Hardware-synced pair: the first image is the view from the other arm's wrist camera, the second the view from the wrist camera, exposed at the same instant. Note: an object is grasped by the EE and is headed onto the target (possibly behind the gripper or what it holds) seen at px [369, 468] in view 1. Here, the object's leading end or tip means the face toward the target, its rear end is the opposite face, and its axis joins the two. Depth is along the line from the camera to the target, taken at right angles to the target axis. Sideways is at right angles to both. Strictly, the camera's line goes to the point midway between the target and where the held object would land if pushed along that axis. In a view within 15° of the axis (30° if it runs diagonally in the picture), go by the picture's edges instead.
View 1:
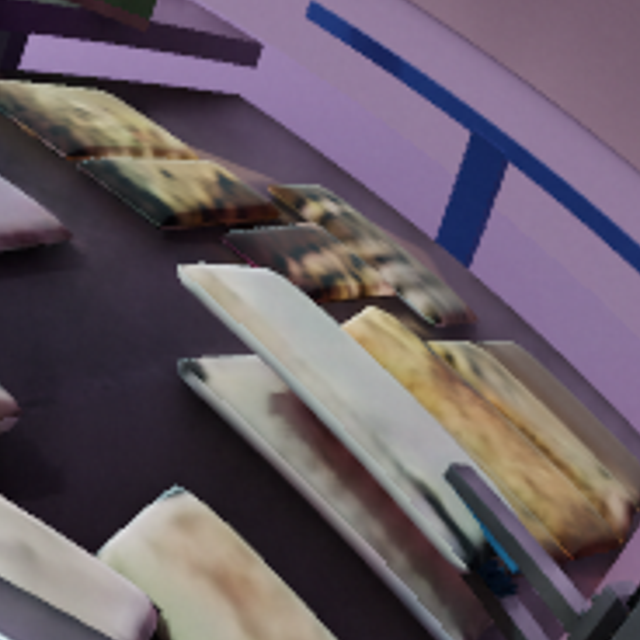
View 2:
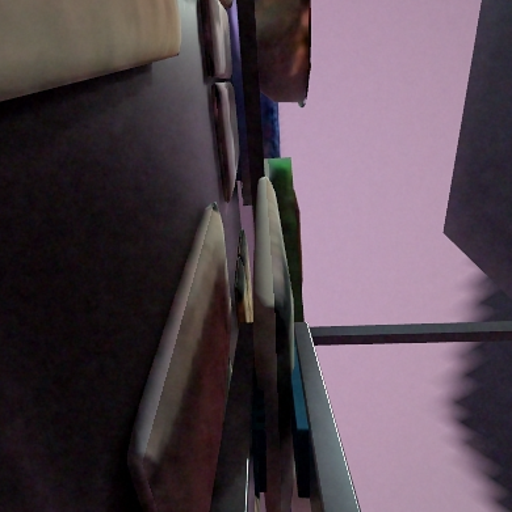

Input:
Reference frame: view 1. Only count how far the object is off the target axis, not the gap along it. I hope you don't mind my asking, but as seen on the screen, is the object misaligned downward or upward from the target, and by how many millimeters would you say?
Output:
Upward, 18.1 mm
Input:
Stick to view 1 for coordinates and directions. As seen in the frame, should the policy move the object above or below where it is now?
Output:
Below
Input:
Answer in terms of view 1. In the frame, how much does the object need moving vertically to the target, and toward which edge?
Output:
18.1 mm, toward the bottom edge
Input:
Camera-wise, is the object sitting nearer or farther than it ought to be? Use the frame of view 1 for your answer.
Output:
nearer
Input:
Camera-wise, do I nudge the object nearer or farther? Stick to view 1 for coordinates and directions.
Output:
farther
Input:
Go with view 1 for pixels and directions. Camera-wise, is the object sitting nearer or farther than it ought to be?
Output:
nearer
